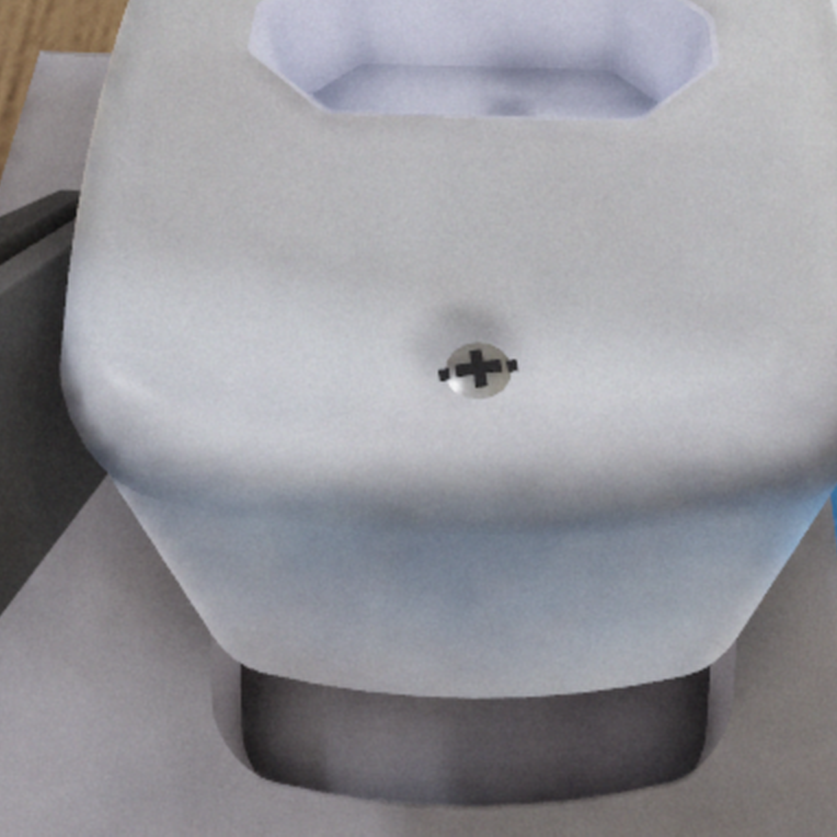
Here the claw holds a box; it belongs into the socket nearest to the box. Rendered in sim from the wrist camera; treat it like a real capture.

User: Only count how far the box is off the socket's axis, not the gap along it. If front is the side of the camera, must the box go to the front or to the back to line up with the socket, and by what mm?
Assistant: To the front, 5.4 mm.
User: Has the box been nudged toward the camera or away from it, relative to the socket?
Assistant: Away from it
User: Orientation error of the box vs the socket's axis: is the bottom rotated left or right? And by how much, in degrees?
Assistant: Left, 1°
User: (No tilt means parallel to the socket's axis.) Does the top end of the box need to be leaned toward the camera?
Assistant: Yes
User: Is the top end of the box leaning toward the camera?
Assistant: No
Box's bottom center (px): (482,351)
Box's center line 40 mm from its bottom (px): (485,98)
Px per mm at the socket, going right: 8.1
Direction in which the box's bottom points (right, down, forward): [-0.04, 0.58, 0.82]
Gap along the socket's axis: 15.0 mm
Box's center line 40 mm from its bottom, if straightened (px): (480,128)
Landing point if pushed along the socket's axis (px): (482,408)
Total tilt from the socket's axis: 5°
